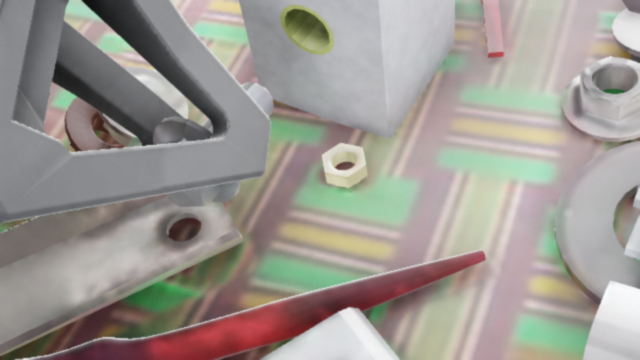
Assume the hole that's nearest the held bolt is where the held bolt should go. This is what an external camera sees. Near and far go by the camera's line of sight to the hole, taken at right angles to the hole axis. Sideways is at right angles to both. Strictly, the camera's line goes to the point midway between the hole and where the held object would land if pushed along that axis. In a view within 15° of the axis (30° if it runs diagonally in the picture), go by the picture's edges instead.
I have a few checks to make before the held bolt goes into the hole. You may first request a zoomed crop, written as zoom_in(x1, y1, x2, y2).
zoom_in(210, 0, 360, 150)
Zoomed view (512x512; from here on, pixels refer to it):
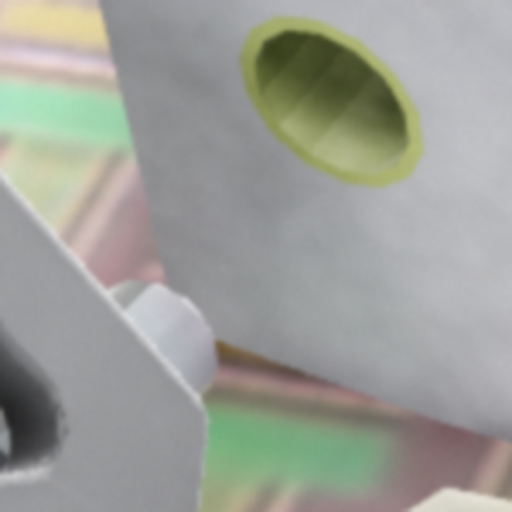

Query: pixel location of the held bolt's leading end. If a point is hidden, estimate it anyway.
(169, 328)

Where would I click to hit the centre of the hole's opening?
(331, 103)

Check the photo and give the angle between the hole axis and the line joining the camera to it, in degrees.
53

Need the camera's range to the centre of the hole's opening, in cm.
22.3 cm

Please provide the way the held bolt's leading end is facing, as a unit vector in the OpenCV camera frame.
[0.51, -0.63, 0.59]

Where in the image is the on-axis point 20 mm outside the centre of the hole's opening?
(191, 271)

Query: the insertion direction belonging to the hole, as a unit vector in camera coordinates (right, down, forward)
[0.51, -0.71, 0.49]

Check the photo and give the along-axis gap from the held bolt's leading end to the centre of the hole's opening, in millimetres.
21

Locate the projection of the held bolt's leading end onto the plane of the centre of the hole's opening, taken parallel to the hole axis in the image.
(315, 152)

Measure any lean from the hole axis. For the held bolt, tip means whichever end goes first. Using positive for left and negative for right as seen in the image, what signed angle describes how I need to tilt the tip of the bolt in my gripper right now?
4°

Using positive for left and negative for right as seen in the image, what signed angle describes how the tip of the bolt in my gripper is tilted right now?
-4°

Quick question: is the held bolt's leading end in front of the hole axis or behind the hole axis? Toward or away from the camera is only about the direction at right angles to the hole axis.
Behind

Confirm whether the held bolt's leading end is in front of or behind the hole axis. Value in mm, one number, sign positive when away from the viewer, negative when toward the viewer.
6

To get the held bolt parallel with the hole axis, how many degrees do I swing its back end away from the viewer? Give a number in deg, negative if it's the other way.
6

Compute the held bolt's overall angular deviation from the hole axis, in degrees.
7
